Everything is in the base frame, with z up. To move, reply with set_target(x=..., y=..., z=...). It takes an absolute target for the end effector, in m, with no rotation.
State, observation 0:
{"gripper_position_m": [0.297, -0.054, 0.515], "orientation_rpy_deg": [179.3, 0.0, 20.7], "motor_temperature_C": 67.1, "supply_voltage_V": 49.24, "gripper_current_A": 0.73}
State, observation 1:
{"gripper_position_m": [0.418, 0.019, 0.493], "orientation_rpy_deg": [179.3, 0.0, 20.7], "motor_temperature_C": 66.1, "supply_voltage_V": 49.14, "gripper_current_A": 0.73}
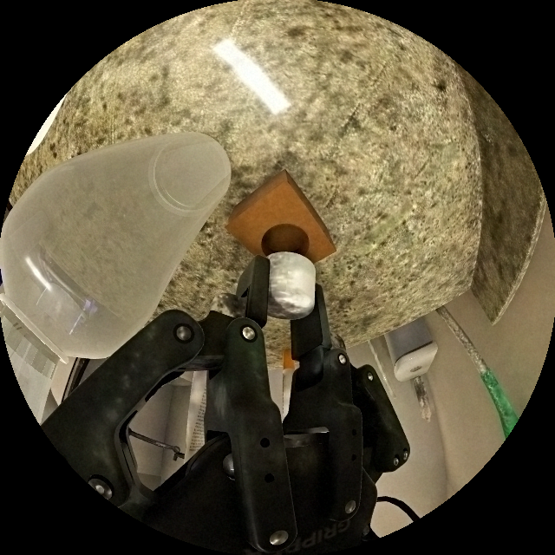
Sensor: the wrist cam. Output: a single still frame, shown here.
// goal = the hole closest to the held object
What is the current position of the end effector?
[0.418, 0.019, 0.493]
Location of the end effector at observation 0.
[0.297, -0.054, 0.515]
